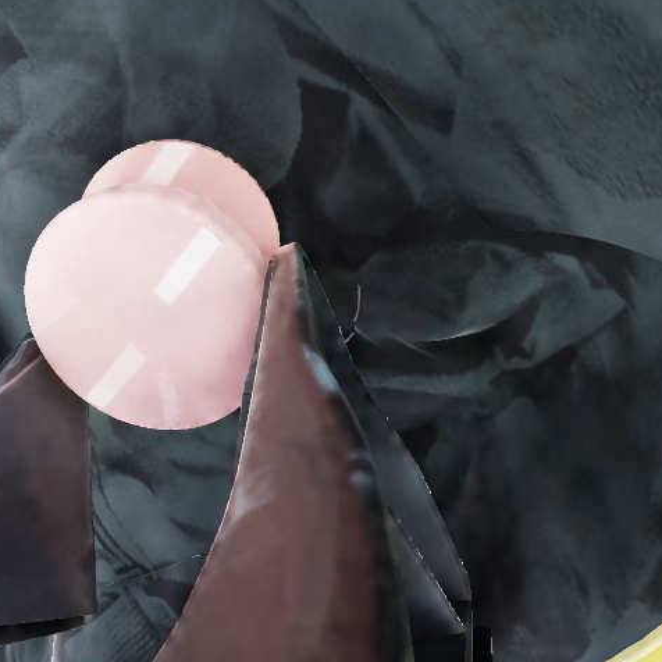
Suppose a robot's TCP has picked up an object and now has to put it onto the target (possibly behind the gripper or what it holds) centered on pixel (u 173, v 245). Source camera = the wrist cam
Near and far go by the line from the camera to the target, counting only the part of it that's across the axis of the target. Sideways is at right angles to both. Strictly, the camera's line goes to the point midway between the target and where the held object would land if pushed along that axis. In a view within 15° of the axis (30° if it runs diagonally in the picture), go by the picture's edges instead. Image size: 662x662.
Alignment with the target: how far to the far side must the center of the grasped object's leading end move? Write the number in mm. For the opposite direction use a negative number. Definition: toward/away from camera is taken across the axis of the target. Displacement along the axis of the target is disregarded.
-1

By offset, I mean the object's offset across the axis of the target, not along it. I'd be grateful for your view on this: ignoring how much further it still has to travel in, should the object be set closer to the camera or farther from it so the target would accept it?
closer

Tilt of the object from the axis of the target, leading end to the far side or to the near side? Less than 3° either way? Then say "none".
none

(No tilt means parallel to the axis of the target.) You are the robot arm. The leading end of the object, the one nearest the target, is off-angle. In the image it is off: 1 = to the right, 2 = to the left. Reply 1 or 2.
1

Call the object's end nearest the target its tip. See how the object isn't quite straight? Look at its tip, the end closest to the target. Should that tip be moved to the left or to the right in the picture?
Left

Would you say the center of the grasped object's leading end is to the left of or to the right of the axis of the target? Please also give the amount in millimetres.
3 mm right
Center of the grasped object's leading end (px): (151, 308)
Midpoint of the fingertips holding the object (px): (142, 290)
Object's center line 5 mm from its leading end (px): (143, 318)
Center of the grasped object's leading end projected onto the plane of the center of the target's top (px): (181, 254)
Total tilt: 5°
